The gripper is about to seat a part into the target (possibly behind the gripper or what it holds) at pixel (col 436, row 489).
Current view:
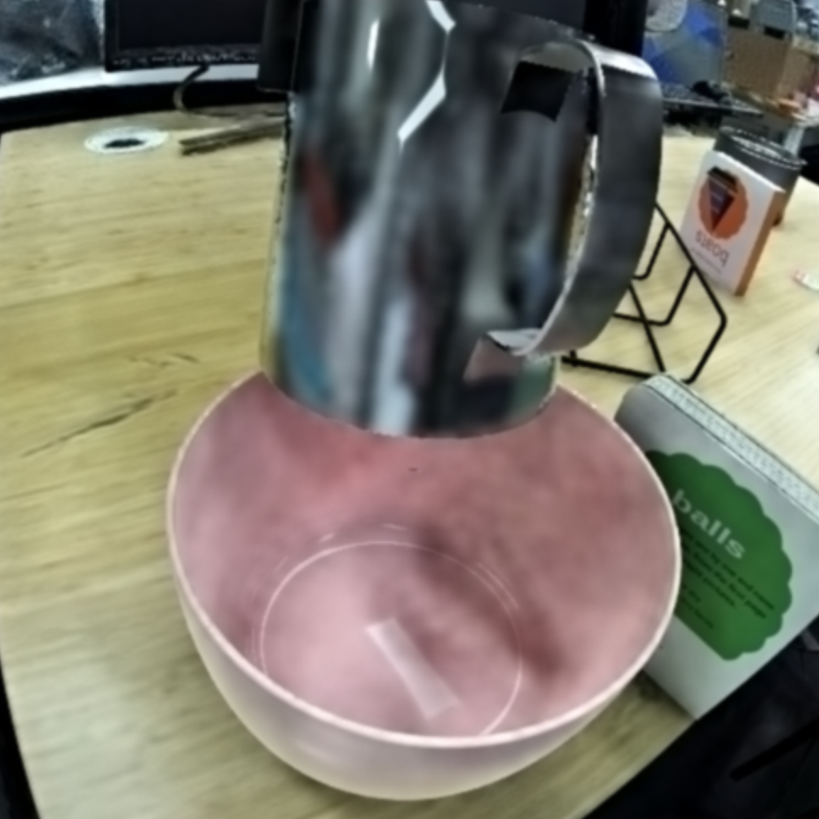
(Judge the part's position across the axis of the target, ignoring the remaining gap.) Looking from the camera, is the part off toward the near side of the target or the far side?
Far side
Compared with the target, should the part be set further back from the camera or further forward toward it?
Further forward
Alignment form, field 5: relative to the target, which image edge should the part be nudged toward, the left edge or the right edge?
Right edge
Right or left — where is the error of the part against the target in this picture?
Left
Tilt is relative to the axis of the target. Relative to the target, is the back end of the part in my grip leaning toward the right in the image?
No
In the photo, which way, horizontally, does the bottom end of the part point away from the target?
Right
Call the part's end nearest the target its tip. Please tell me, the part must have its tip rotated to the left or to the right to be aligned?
To the left.
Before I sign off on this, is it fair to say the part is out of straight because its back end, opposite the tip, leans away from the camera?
Yes
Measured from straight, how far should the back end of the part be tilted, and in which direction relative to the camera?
11.1°, toward the camera
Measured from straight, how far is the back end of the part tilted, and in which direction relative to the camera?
11.1°, away from the camera
